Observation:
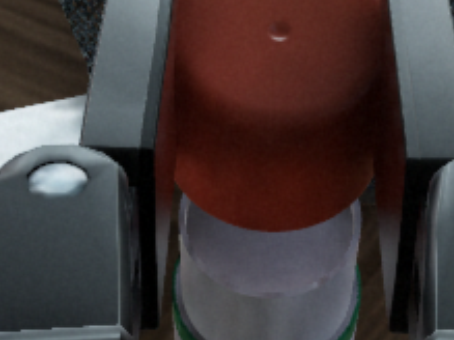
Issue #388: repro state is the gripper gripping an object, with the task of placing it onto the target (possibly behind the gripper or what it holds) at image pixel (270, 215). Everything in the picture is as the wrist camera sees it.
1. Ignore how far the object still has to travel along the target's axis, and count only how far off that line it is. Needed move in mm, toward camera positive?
2.6 mm
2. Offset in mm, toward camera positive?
-2.6 mm
